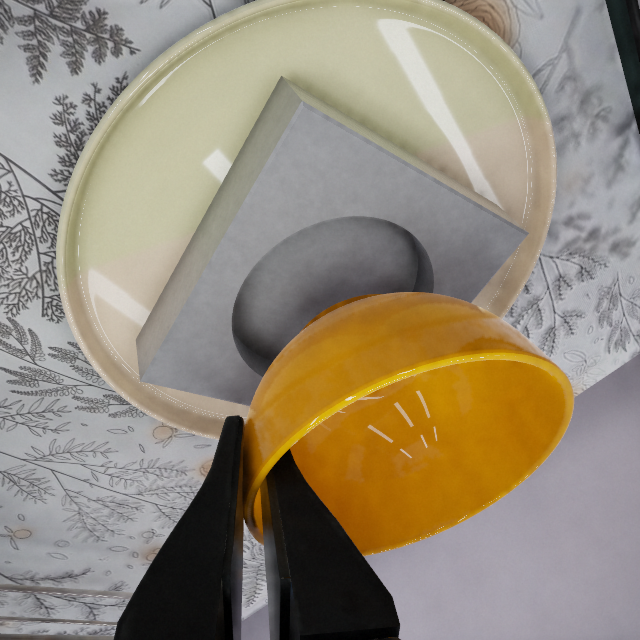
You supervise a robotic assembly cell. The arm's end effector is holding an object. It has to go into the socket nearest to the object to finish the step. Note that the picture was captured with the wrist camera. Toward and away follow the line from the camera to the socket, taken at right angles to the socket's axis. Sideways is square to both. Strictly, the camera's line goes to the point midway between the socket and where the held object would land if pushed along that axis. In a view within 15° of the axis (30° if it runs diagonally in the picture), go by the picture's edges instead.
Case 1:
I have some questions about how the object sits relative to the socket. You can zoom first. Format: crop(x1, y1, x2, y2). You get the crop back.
crop(140, 150, 520, 530)
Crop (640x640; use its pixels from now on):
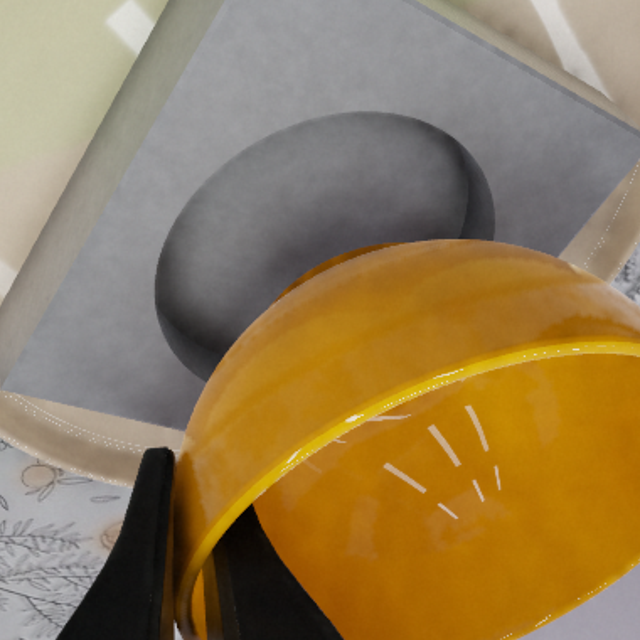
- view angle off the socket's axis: 42 degrees
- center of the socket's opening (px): (331, 271)
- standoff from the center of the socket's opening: 16 mm
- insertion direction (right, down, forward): [-0.30, -0.60, 0.74]
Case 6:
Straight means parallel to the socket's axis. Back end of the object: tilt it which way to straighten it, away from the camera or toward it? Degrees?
Toward the camera, 5°
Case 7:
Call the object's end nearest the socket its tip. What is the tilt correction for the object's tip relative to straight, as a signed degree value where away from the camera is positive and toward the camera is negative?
+5°
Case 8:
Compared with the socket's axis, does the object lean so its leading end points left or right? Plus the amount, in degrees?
3 degrees right
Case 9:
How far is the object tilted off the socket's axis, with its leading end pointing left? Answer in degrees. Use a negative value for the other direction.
-3
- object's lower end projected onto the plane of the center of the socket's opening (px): (341, 287)
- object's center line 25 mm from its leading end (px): (402, 413)
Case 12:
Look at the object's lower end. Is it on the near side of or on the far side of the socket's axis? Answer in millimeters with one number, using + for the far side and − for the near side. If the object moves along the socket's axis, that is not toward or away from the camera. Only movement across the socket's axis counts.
+6
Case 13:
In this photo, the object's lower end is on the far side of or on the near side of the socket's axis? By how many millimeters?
6 mm to the far side
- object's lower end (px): (364, 329)
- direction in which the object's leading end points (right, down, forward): [-0.29, -0.68, 0.67]
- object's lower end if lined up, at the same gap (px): (354, 313)
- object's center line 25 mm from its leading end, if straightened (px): (404, 404)
